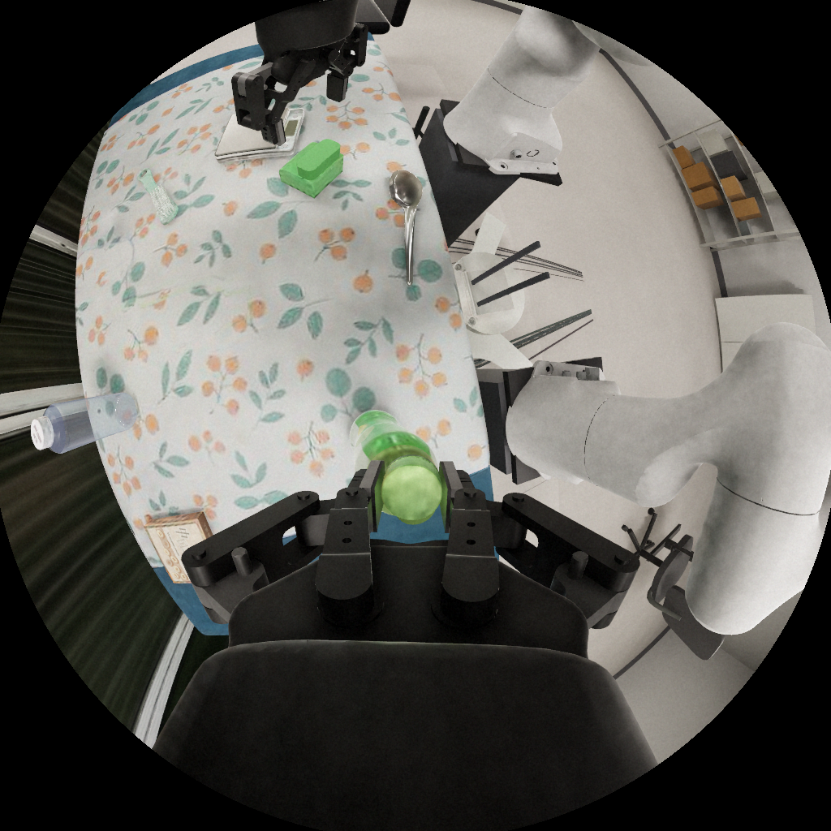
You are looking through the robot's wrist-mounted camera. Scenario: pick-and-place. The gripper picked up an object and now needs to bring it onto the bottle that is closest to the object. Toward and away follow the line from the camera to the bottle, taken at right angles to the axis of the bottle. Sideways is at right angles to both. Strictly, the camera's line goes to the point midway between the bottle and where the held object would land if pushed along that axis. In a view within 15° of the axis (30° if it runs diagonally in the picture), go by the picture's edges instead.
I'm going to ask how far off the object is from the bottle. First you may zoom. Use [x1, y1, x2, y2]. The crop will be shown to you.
[310, 400, 480, 570]
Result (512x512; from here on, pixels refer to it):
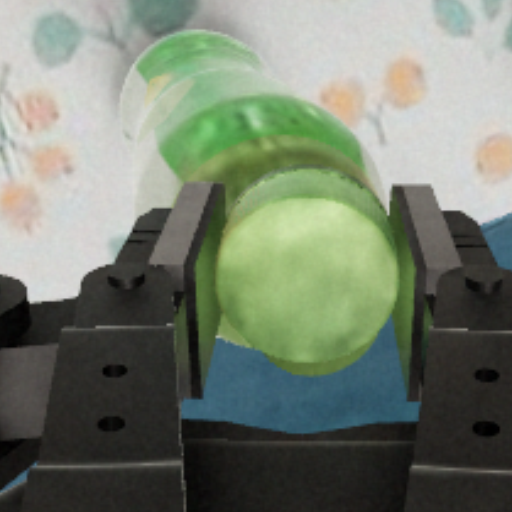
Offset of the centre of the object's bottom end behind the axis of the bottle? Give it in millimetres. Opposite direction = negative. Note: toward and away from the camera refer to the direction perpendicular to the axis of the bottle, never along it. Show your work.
Leading end at (308, 245), bottle at (319, 318)
Gap along the axis ≈ 4.3 mm
Pushed straight on, it lands at (302, 237)
Its miss has a component of 77.9 px toward the viewer
Scale that way ≈ 4.8 px/mm
Offset = 77.9 / 4.8 = 16.2 mm
So: -16.2
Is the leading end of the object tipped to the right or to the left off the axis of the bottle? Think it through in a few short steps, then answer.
Leading end at (308, 245)
10 mm back along its center line: (307, 267)
If it were straight, that would be at (322, 267)
The difference has a component of 13.1 px to the left
At about 6.02 px/mm, that's 13.1 / 6.02 = 2.2 mm
Its rear end leans asin(2.2 / 10) = 13° that way, so its leading end points to the right
So: Right
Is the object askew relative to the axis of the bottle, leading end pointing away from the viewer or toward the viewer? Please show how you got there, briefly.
Leading end at (308, 245)
10 mm back along its center line: (307, 267)
If it were straight, that would be at (322, 267)
The difference has a component of 6.4 px toward the viewer
At about 5.36 px/mm, that's 6.4 / 5.36 = 1.2 mm
Its rear end leans asin(1.2 / 10) = 7° that way, so its leading end points away from the viewer
So: Away
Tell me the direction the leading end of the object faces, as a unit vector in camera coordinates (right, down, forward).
[0.01, -0.15, 0.99]
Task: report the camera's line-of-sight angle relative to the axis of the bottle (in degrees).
30
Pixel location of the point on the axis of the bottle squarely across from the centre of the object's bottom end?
(325, 328)
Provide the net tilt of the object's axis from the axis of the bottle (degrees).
14
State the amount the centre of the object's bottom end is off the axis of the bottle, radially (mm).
17.0
